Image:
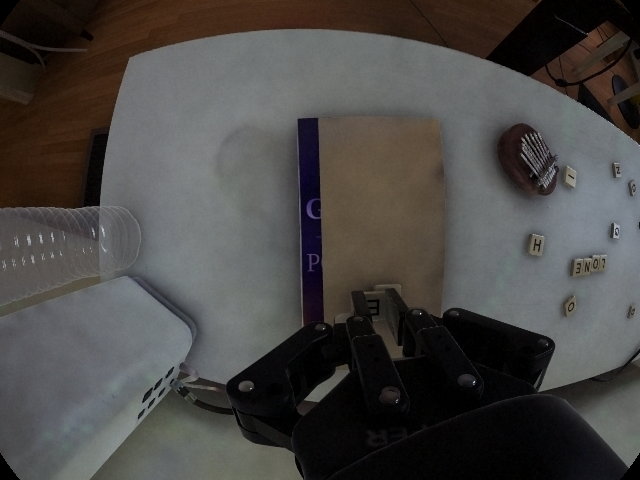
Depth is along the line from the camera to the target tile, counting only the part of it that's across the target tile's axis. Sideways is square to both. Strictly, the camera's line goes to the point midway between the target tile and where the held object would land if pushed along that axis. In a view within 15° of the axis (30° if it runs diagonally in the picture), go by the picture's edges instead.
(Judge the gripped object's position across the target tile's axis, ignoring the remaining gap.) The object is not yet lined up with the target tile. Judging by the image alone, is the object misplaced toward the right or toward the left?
Toward the left
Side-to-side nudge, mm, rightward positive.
11.6 mm
